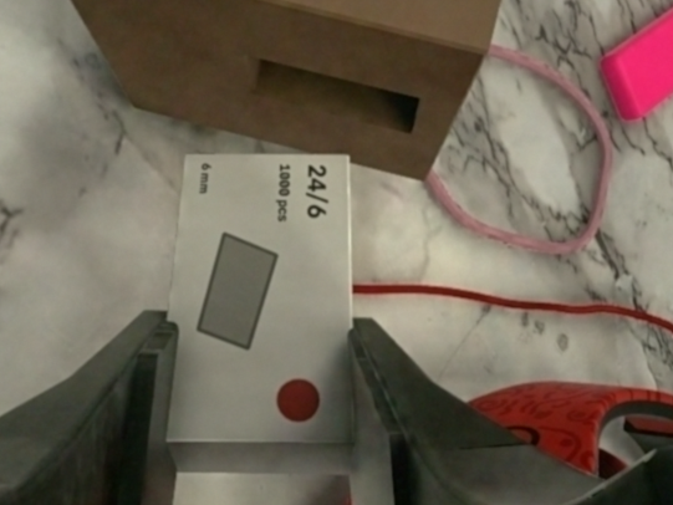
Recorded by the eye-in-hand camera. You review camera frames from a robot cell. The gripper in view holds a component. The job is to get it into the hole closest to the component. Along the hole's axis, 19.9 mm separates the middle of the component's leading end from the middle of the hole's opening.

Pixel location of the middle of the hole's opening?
[331, 96]
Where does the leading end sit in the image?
[268, 178]
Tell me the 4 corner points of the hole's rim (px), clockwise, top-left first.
[243, 54], [423, 99], [411, 134], [251, 93]
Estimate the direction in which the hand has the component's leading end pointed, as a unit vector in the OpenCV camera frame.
[0.01, -0.85, 0.53]
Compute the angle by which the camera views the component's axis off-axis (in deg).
54°
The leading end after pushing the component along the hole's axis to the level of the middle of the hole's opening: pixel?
[295, 83]
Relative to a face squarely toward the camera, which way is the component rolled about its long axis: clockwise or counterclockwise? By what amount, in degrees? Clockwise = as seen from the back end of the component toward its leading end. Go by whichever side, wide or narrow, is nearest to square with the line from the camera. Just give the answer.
Counterclockwise, 4°
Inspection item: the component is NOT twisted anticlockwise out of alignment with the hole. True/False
False
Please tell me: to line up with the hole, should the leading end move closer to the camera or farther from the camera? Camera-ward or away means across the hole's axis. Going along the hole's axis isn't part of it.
Farther
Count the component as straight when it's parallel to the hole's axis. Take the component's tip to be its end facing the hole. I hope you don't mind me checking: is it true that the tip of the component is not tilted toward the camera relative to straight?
Yes
